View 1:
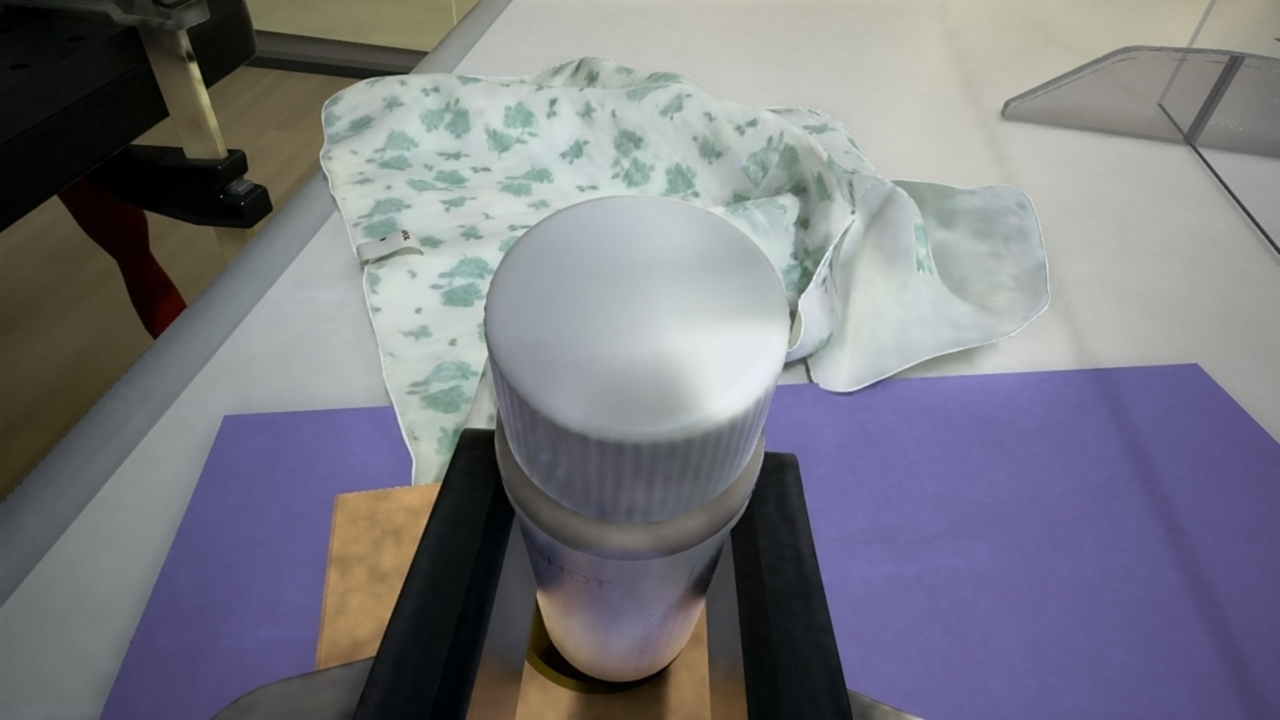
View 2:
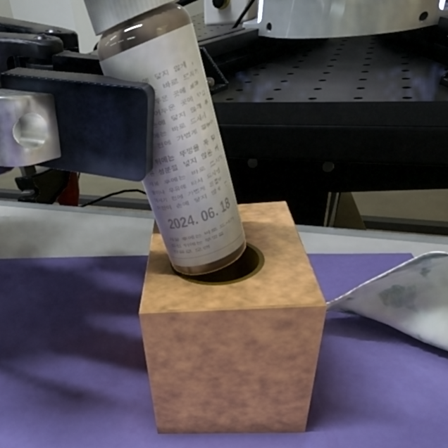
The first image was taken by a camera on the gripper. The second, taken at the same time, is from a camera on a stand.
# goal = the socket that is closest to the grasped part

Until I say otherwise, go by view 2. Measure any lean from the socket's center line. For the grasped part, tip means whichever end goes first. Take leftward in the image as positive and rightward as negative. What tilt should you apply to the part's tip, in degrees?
14°
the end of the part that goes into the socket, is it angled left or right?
right
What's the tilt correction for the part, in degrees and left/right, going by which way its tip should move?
14° left
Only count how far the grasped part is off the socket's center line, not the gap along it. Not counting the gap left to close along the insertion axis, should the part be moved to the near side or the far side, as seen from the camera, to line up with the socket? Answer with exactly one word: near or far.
far
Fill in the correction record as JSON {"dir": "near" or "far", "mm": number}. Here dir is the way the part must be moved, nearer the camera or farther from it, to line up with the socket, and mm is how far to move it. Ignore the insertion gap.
{"dir": "far", "mm": 3}
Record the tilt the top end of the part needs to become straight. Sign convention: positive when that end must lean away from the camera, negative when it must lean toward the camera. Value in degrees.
-4°
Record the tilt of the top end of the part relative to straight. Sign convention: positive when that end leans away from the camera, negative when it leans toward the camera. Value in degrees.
4°
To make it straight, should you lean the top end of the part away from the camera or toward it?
toward
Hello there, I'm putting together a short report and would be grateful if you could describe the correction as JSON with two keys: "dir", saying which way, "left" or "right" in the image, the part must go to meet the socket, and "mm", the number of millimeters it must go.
{"dir": "right", "mm": 2}
